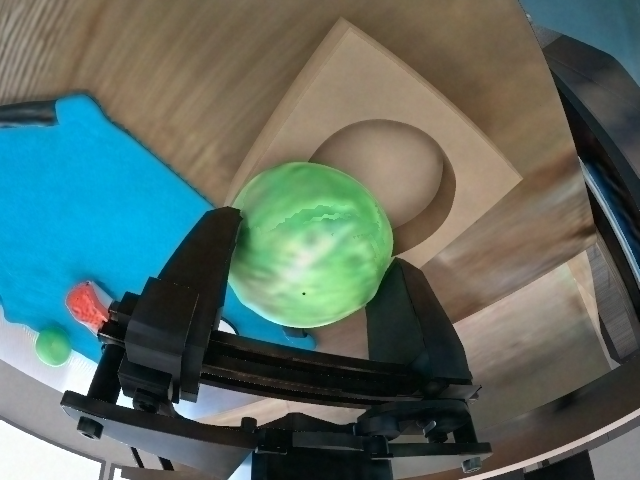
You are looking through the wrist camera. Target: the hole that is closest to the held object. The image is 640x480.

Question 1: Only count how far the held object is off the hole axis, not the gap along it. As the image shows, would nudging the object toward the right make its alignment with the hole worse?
No

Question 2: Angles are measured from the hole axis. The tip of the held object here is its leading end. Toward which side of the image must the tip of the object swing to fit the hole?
Right

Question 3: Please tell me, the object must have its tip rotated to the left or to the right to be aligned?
To the right.

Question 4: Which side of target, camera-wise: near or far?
Far.

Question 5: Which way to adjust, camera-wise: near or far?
Near.

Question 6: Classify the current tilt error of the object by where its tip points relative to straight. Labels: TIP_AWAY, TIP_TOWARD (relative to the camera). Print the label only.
TIP_AWAY
